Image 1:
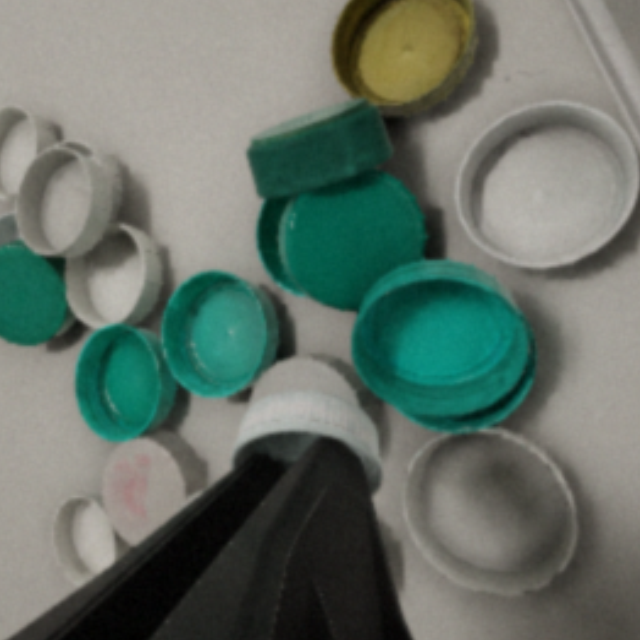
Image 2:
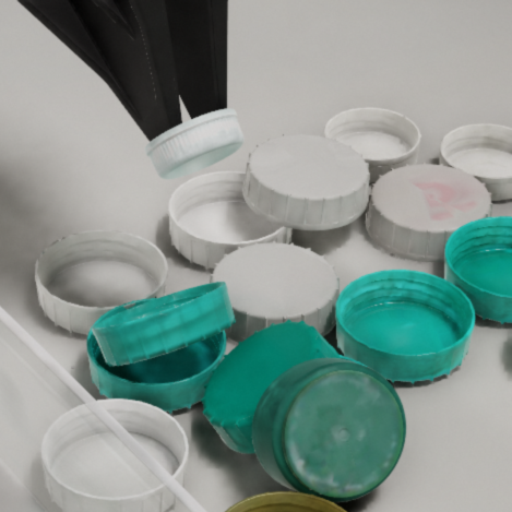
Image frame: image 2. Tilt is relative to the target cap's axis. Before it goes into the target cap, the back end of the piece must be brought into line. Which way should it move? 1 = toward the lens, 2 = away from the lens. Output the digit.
1

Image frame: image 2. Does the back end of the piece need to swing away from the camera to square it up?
No

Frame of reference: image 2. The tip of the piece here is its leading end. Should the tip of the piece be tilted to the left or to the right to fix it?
The tip should be tilted to the left.

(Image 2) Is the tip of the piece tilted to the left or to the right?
The tip is tilted to the right.

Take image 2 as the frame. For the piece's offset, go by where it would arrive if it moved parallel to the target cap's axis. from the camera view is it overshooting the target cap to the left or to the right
to the right

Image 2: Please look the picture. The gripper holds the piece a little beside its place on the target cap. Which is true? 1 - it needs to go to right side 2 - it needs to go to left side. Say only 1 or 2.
2

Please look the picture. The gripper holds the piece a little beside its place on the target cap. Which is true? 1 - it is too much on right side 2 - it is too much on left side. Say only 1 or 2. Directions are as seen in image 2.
1

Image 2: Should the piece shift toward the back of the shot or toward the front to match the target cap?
Toward the back
